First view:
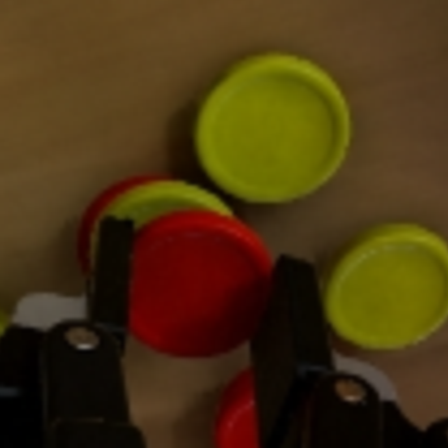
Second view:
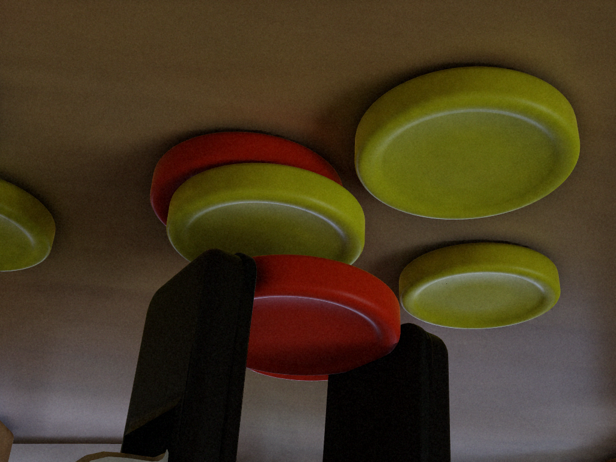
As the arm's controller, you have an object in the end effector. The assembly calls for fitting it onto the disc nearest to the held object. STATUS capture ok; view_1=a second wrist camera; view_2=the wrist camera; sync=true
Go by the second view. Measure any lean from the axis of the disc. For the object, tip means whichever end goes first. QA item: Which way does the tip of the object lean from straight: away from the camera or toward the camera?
The tip leans 4° away from the camera.

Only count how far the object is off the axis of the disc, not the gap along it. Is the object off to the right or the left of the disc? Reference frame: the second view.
It's off to the right.
